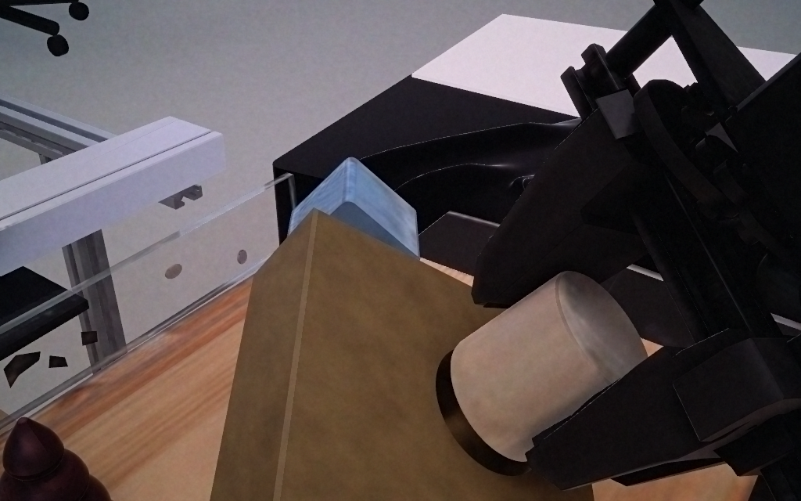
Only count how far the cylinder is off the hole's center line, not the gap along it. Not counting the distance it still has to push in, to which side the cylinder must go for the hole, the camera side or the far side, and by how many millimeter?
To the far side, 2 mm.

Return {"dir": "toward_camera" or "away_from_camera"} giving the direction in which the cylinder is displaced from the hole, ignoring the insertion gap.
{"dir": "toward_camera"}

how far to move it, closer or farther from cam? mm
farther, 2 mm

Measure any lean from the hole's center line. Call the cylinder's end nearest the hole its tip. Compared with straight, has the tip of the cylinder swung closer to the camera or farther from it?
closer

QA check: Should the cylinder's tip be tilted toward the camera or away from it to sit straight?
The tip should be tilted 7° away from the camera.

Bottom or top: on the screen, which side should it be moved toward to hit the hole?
bottom
